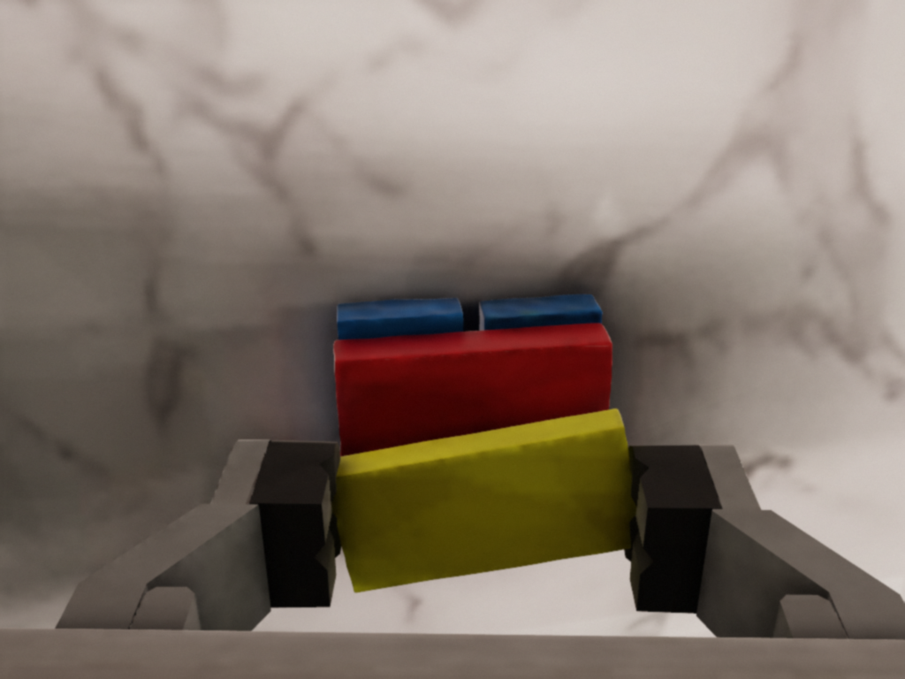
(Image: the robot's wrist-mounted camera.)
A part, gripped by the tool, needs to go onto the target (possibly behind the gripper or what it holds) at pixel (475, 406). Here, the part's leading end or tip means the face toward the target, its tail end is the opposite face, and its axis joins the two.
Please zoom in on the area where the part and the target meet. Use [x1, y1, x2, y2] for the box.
[200, 90, 750, 640]
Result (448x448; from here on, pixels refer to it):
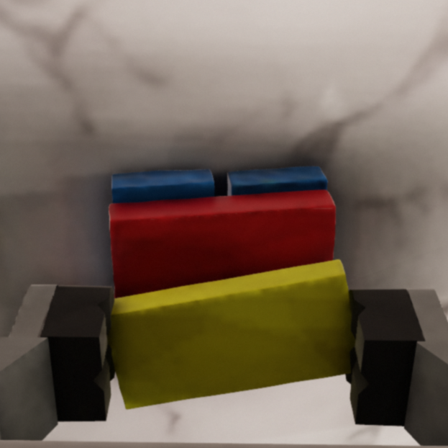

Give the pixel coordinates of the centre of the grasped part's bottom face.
[231, 326]

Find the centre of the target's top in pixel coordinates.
[224, 257]

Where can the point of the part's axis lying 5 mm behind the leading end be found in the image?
[231, 339]

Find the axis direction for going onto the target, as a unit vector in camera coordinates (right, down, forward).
[-0.11, -0.46, 0.88]

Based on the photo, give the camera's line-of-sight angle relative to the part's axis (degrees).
28°

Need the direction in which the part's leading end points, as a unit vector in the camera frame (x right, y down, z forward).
[0.02, -0.33, 0.94]

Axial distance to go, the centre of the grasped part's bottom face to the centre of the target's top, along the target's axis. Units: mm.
12.0 mm

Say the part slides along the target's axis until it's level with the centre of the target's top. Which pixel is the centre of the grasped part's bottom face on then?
[223, 290]

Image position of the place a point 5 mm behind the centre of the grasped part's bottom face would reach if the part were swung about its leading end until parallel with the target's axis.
[235, 342]

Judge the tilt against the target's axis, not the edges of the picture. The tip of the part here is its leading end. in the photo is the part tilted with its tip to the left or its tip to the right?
right

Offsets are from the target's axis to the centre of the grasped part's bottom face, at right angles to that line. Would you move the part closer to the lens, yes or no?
Yes

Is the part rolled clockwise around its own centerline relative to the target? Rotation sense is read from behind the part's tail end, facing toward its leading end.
No

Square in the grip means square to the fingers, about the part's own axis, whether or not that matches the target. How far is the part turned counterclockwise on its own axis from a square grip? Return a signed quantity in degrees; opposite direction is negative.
11

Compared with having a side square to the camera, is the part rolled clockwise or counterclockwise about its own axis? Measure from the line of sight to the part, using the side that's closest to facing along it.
Counterclockwise

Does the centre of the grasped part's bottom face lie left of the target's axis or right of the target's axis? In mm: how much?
Left, 1.8 mm

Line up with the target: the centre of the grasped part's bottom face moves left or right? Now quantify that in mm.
Right, 1.8 mm

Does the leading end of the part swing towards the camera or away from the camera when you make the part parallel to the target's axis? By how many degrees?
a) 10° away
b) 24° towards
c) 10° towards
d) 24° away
c

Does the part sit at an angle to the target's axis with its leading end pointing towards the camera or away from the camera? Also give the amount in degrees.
Away, 10°

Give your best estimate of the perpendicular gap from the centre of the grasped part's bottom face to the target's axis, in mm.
7.4 mm

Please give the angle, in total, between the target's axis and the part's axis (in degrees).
11°
